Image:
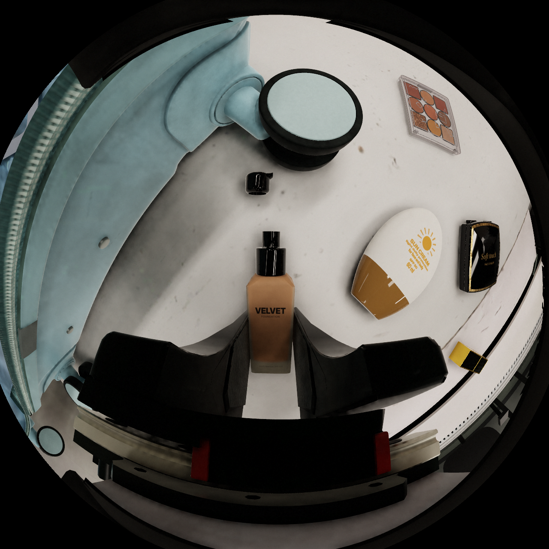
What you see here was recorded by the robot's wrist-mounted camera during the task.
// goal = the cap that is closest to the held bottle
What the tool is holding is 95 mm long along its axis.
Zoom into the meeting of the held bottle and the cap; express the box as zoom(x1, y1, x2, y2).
zoom(180, 150, 340, 310)
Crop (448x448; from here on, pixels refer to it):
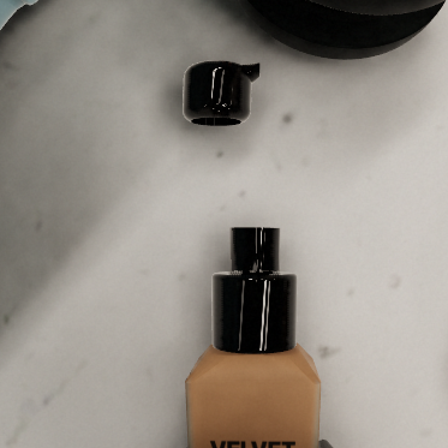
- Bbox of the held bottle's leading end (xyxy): [229, 227, 280, 228]
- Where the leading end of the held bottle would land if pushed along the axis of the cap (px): [257, 123]
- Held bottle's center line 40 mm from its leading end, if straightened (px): [251, 400]
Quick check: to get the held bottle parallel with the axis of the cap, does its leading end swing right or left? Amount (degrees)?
Right, 1°
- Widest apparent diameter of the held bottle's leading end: 51 px
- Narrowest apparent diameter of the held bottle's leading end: 1 px
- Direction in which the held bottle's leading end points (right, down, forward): [0.00, -0.98, -0.19]
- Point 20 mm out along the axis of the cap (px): [213, 210]
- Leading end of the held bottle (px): [254, 227]
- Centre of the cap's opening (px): [216, 121]
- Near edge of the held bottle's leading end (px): [255, 227]
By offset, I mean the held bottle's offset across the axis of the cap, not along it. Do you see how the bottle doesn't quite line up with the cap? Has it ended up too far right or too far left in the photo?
It's ended up too far right.
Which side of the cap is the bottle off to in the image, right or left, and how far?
Right, 9 mm
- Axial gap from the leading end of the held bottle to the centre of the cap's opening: 24 mm
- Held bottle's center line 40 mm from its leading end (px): [254, 402]
